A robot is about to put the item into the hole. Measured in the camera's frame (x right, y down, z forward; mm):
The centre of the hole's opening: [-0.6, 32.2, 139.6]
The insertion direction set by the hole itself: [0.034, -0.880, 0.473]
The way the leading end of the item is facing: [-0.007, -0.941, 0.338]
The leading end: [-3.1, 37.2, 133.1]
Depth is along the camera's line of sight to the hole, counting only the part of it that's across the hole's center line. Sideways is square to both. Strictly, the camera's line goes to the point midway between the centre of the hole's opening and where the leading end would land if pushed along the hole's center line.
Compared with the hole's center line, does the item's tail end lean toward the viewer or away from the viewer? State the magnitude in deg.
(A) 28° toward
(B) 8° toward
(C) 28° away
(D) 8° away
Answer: D
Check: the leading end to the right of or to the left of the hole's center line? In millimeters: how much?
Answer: 2.4 mm left
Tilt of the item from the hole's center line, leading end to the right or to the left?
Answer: Left
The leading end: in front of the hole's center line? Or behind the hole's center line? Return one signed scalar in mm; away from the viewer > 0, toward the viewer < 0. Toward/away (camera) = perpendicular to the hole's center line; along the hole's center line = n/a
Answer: -3.4
